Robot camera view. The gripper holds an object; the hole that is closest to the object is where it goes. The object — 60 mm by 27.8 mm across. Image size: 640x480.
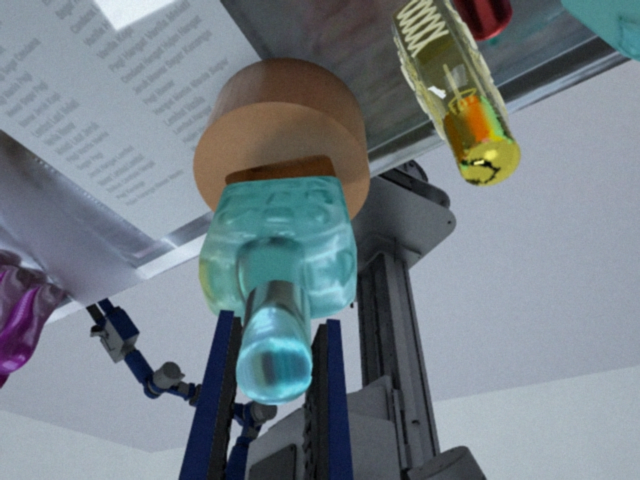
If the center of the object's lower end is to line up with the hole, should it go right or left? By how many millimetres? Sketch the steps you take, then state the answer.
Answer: Leading end at x=284, y=202, hole at x=282, y=184
Gap along the axis ≈ 24.4 mm
Pushed straight in, it lands at x=287, y=173
Its miss has a component of 4.0 px right
Scale that way ≈ 1.77 px/mm
Offset = 4.0 / 1.77 = 2.3 mm
Final answer: 2.3 mm left
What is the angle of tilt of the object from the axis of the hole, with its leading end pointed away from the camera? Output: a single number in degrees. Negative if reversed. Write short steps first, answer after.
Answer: If it were straight, the object would be seen about 42° from end-on
It's seen about 27° from end-on
Its back end leans 42 - 27 = 15° closer to the camera, so its leading end points farther from the camera
Final answer: 15
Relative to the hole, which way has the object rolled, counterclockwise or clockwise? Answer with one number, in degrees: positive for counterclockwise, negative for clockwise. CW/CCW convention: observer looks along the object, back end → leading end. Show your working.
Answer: Across its leading end, its midline runs from x=227, y=206 to x=341, y=197
Matched to the hole, that would run from x=230, y=216 to x=339, y=187
So it's rolled about 12° clockwise
Final answer: -12
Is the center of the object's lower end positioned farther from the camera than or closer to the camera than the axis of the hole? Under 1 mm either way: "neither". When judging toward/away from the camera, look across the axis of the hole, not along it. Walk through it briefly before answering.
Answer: Leading end at x=284, y=202, hole at x=282, y=184
Gap along the axis ≈ 24.4 mm
Pushed straight in, it lands at x=287, y=173
Its miss has a component of 12.3 px closer to the camera
Scale that way ≈ 1.38 px/mm
Offset = 12.3 / 1.38 = 8.9 mm
Final answer: Closer
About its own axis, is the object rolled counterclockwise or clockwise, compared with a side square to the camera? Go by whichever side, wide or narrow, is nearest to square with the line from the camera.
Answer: Counterclockwise
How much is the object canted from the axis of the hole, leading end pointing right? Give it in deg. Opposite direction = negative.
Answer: -2
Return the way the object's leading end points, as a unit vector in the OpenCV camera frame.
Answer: [-0.05, -0.54, 0.84]
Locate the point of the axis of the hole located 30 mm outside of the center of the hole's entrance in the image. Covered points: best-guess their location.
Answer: x=277, y=221
